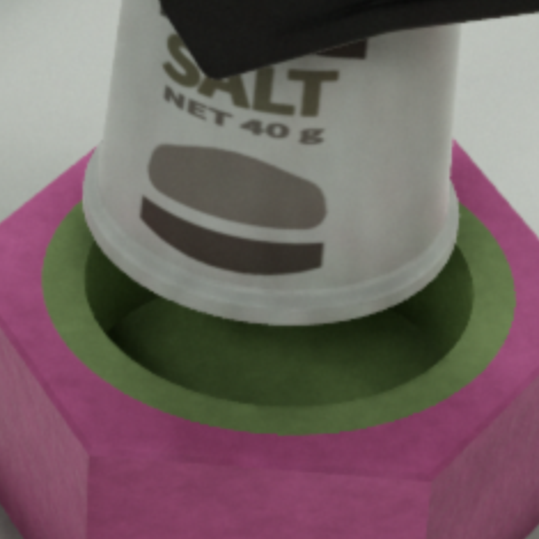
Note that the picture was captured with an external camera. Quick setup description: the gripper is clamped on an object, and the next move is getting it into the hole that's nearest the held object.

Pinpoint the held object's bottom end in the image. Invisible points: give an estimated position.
[270, 212]
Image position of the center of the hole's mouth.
[280, 282]
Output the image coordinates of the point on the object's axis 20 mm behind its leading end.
[285, 77]
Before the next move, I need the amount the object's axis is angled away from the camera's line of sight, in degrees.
54 degrees
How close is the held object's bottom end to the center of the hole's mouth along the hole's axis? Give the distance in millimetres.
4.1 mm
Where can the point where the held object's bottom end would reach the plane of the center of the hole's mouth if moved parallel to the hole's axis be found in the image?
[269, 239]
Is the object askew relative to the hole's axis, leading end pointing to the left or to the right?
left
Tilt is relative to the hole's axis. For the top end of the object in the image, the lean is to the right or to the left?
right
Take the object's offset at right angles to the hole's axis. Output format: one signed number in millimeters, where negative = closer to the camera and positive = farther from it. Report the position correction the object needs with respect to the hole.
-8.5
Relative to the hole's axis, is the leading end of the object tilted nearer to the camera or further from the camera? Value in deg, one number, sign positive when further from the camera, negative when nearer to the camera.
-1
